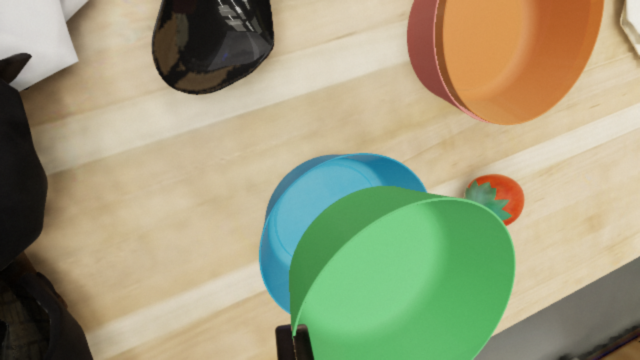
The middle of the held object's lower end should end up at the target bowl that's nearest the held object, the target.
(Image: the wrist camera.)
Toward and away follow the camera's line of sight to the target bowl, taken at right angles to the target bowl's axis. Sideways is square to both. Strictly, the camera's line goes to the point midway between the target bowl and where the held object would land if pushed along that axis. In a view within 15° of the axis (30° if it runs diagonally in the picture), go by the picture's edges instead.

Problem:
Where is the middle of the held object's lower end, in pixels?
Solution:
(367, 261)
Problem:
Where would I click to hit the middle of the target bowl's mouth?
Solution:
(353, 244)
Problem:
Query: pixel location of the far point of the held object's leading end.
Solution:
(403, 303)
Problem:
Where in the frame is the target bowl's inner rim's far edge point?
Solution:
(397, 295)
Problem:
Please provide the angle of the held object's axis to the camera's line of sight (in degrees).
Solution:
44°
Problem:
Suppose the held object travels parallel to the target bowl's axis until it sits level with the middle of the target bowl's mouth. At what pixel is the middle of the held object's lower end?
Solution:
(353, 246)
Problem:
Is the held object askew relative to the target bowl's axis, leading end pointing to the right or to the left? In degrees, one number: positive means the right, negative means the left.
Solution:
0
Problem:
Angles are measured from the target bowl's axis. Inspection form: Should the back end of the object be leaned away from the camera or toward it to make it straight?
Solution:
The back end should be leaned 3° toward the camera.
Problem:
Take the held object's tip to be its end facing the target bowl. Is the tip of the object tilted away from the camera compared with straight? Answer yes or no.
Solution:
no
